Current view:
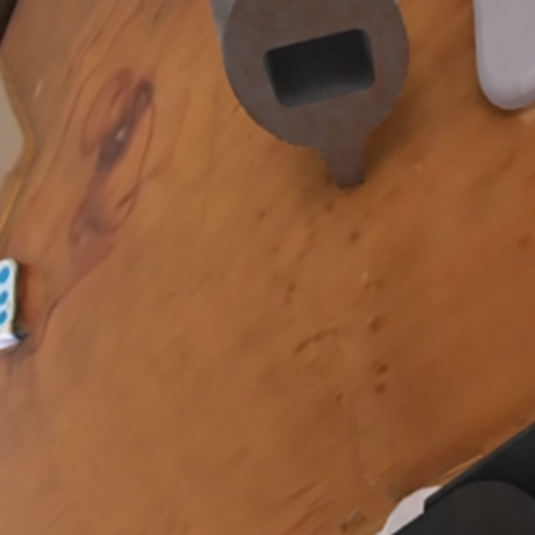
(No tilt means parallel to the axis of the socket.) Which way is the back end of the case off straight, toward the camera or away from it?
Toward the camera, by 15°.

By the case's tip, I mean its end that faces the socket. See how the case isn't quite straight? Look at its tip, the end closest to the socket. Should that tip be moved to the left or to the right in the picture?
Right

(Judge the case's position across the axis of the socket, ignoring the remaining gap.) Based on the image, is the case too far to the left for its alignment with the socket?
Yes

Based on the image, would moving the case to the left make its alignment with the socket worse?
Yes
